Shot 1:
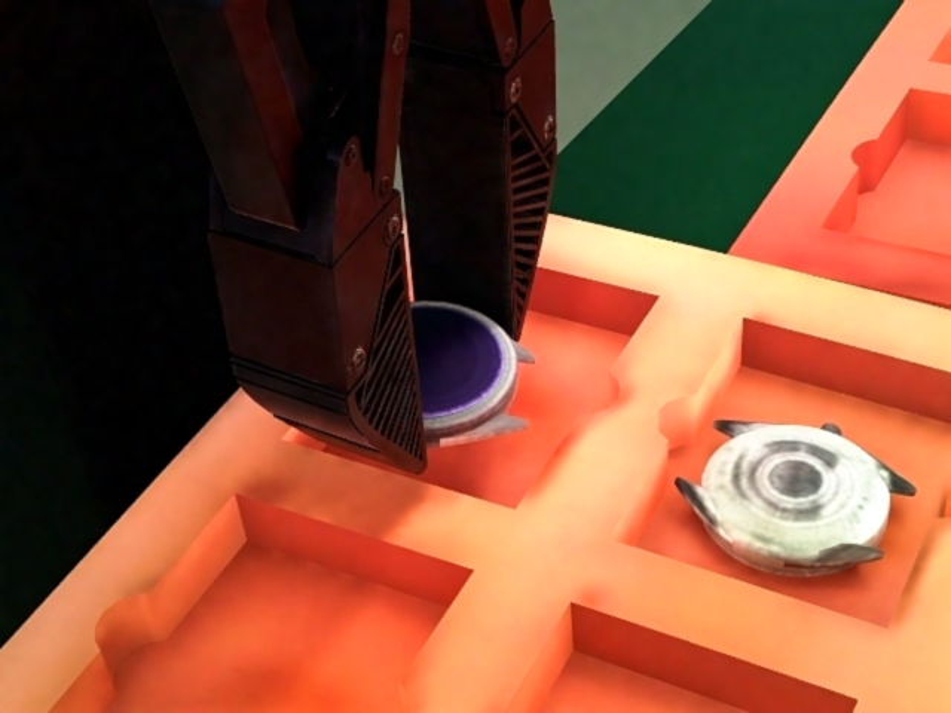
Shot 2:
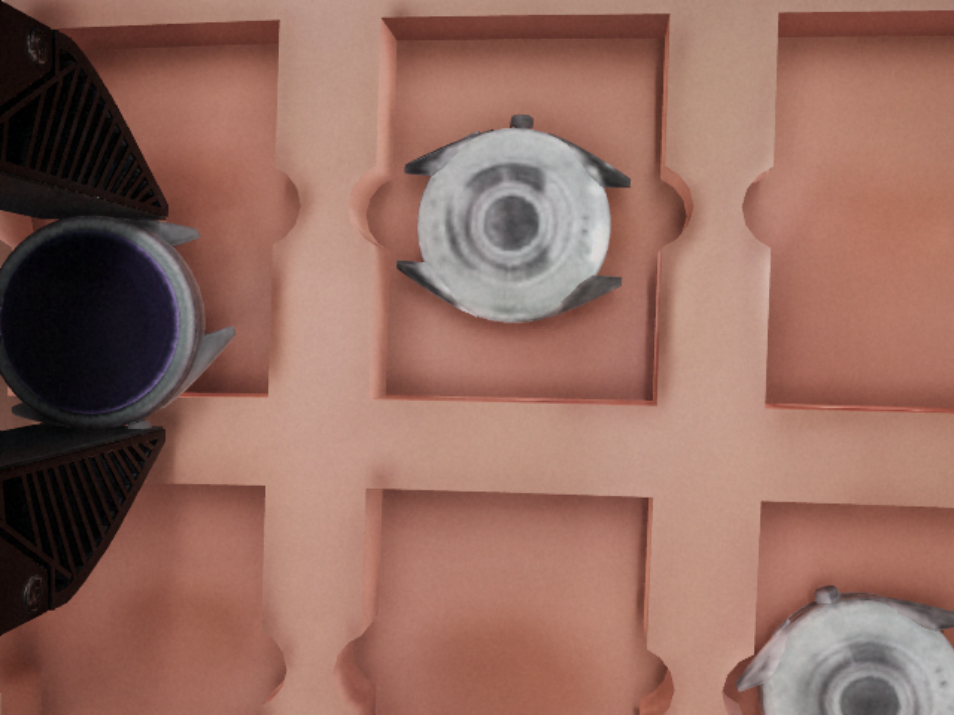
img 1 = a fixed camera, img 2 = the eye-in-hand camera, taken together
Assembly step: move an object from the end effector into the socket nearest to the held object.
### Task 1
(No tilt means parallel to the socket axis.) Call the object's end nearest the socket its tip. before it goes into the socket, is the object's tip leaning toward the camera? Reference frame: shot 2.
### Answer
no
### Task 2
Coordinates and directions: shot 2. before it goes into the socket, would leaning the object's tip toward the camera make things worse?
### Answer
no
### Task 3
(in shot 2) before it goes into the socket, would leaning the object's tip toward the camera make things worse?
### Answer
no
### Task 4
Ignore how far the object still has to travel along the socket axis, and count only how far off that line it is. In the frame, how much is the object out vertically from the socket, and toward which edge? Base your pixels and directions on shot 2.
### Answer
24 mm, toward the bottom edge
